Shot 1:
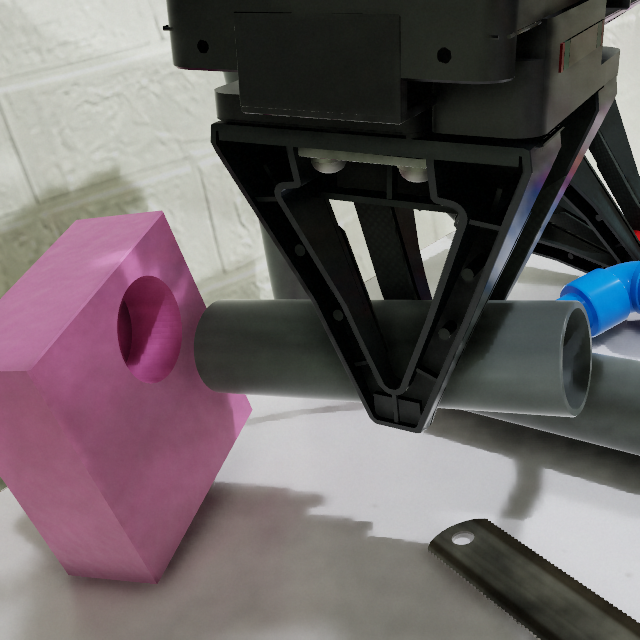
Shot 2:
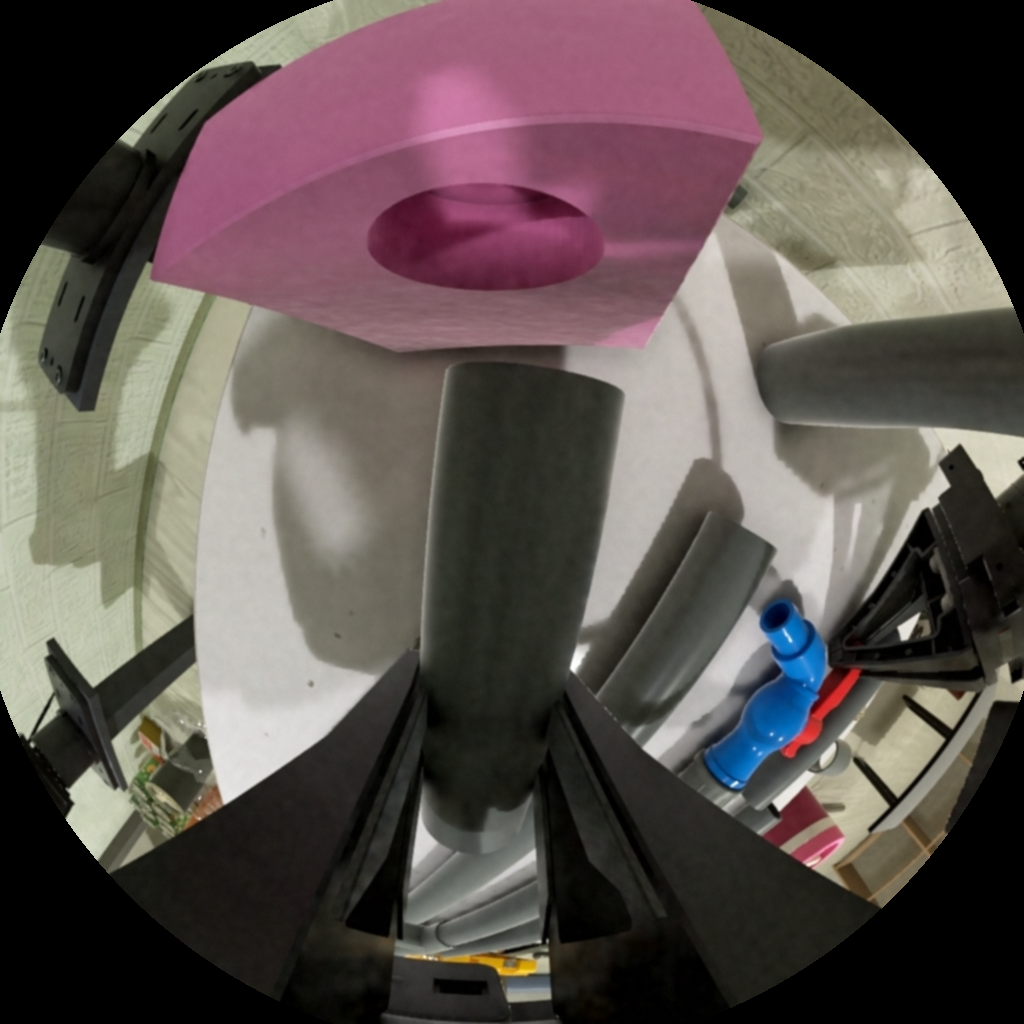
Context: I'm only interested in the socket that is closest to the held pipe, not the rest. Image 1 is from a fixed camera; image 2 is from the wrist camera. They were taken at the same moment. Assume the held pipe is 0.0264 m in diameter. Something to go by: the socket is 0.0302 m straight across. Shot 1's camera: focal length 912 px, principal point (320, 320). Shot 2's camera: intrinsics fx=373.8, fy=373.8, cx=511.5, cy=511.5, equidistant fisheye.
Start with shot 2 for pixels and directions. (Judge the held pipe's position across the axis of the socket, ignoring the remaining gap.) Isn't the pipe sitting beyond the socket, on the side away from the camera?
Yes
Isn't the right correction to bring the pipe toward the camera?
Yes
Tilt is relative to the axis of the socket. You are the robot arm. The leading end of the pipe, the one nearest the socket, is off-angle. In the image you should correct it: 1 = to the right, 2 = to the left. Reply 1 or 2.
2
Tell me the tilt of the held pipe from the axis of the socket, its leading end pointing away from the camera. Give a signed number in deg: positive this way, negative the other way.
0
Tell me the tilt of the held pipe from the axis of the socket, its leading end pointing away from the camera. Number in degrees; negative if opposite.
0
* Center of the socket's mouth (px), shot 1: (151, 329)
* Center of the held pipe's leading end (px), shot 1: (222, 345)
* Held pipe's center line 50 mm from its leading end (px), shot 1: (380, 351)
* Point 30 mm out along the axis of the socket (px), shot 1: (244, 325)
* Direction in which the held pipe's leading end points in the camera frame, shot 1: [-0.86, -0.01, 0.52]
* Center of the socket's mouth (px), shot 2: (485, 250)
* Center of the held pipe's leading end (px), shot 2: (536, 381)
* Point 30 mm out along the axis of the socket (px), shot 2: (477, 478)
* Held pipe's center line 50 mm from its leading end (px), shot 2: (493, 673)
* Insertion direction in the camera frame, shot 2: [0.03, -0.98, -0.21]
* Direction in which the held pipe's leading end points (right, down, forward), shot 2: [0.14, -0.97, -0.22]
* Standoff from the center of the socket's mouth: 16 mm
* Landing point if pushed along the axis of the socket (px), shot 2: (538, 279)
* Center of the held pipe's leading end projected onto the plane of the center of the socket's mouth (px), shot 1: (174, 347)
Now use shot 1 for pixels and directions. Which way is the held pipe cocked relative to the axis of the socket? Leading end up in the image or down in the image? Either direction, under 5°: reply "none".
none
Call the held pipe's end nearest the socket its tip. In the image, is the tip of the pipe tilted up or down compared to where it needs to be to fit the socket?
up
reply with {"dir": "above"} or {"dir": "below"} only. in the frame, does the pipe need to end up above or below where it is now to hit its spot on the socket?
{"dir": "above"}
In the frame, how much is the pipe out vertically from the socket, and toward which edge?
5 mm, toward the bottom edge
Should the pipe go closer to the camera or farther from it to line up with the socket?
Closer
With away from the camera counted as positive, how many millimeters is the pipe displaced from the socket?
11 mm
